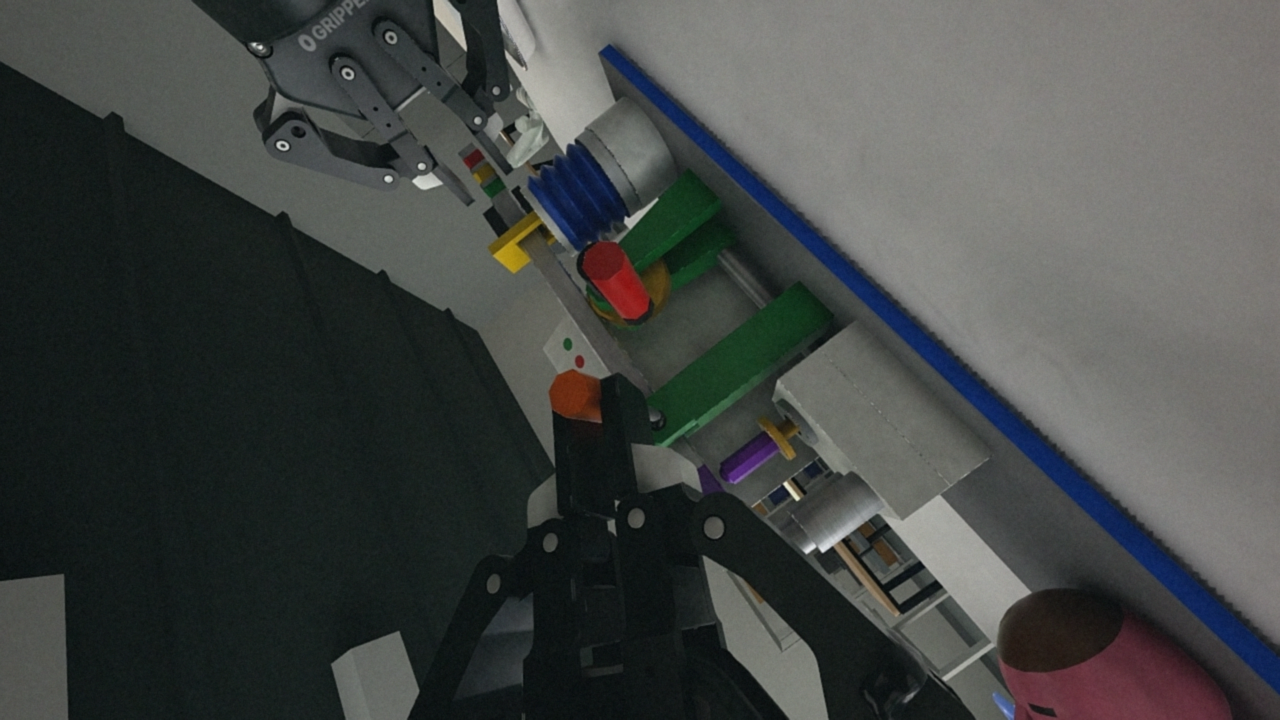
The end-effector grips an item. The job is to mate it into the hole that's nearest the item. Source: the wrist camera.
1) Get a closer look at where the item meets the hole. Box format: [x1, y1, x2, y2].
[610, 370, 710, 470]
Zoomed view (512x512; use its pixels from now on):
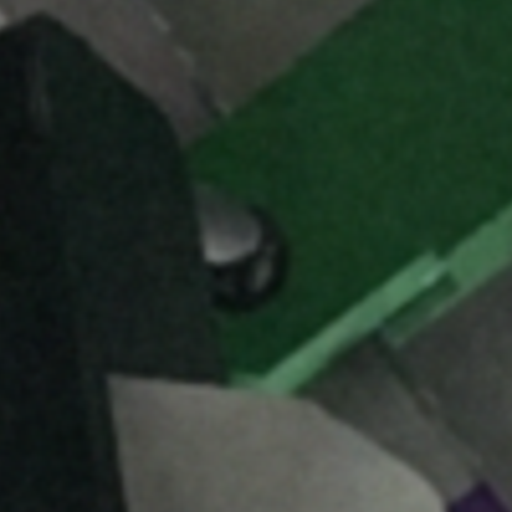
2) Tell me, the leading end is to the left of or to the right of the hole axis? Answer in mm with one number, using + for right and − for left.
4
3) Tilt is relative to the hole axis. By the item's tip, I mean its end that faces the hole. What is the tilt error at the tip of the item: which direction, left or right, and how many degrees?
Right, 9°
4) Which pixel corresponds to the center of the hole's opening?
[235, 258]
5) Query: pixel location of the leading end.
[244, 232]
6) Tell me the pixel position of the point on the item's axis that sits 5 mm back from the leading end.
[224, 227]
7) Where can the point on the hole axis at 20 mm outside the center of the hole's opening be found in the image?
[188, 231]
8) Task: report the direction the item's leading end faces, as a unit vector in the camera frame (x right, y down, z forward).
[0.38, 0.20, 0.90]
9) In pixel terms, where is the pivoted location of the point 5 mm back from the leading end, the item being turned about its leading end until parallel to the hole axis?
[232, 225]
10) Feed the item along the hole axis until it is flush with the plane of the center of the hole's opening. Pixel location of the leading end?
[281, 255]
